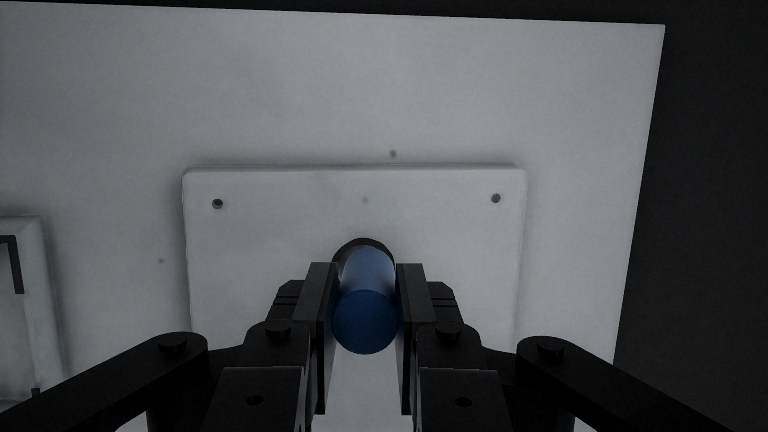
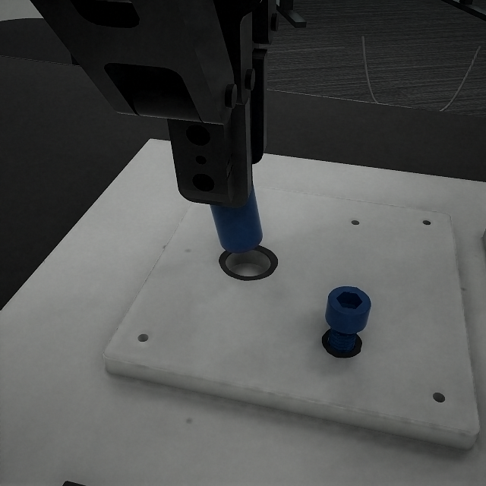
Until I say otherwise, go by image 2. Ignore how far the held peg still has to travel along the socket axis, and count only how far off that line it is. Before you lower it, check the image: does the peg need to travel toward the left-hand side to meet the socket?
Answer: No
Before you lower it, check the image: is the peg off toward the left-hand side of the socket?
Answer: Yes
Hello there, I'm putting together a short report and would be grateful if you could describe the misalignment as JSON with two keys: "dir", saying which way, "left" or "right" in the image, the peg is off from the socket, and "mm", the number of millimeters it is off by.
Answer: {"dir": "left", "mm": 3}
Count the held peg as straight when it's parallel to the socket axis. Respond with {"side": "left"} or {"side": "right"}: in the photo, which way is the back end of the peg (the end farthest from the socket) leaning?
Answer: {"side": "left"}
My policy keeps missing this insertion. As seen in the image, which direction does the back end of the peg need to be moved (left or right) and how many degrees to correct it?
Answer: Right, 10 degrees
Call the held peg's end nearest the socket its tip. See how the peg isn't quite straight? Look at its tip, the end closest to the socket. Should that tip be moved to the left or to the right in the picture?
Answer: Left
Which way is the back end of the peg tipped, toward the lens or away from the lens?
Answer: Toward the lens
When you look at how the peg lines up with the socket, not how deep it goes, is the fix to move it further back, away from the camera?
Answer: No
